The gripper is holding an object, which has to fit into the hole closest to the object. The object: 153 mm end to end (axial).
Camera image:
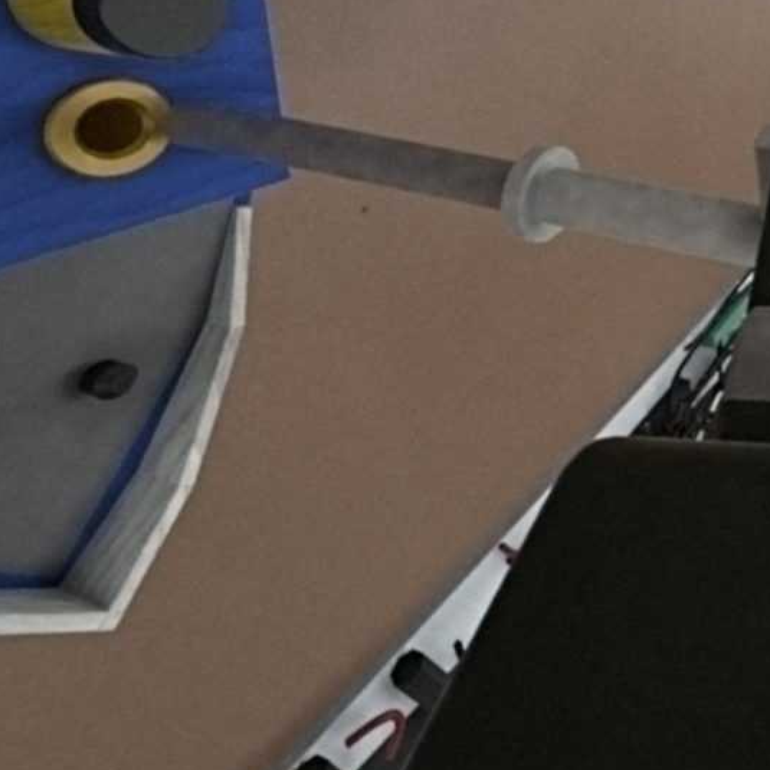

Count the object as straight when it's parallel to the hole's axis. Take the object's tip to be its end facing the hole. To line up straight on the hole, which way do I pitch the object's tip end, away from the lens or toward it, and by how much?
Away from the lens, 5.0°
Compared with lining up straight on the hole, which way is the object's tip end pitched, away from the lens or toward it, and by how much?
Toward the lens, 5.0°
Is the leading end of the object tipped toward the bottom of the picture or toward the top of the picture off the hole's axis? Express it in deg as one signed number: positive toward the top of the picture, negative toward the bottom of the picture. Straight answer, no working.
1.3
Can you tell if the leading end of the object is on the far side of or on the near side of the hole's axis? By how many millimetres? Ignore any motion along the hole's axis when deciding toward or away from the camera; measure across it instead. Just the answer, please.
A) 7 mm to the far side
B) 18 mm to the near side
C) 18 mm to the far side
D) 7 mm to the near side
A
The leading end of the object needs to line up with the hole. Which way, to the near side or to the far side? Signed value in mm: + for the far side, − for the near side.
-7
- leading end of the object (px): (180, 120)
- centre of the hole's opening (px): (115, 128)
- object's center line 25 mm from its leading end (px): (292, 142)
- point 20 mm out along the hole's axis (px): (197, 143)
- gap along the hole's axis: 2 mm
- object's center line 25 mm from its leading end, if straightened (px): (281, 137)
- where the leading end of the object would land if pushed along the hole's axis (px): (171, 118)
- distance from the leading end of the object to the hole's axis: 8 mm
